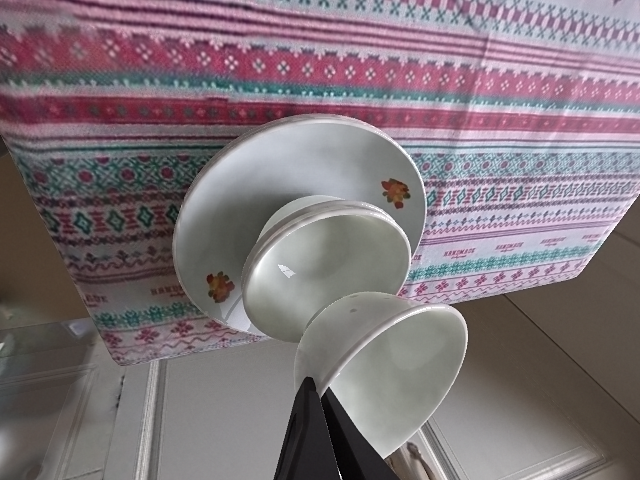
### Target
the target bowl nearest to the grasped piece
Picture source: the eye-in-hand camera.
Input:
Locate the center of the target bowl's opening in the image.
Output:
(332, 286)
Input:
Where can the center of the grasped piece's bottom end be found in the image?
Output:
(337, 331)
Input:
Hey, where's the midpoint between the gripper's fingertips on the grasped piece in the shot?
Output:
(310, 387)
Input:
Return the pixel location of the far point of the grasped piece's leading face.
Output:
(348, 353)
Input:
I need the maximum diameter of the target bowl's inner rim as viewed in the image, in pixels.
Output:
167 px
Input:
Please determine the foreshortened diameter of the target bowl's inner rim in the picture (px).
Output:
113 px
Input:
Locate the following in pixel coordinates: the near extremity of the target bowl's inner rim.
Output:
(306, 224)
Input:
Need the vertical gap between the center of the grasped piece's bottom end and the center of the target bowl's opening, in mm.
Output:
11.3 mm
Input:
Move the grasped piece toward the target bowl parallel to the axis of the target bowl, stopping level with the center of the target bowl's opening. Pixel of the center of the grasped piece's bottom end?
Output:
(331, 317)
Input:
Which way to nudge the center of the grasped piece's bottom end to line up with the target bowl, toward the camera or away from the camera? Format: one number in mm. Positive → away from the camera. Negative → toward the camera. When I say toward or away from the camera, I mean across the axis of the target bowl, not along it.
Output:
-27.8
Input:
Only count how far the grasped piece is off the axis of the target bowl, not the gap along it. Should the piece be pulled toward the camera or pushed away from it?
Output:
pulled
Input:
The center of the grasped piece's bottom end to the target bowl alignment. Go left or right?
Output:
Right
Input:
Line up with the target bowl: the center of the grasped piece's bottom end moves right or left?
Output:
Right
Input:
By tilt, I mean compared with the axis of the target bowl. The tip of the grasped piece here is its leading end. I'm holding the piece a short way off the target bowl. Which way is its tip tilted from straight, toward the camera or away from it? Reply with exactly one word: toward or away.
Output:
away
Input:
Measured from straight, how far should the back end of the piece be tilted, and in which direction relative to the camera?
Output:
5°, away from the camera
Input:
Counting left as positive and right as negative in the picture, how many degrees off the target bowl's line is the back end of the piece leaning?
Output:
-15°
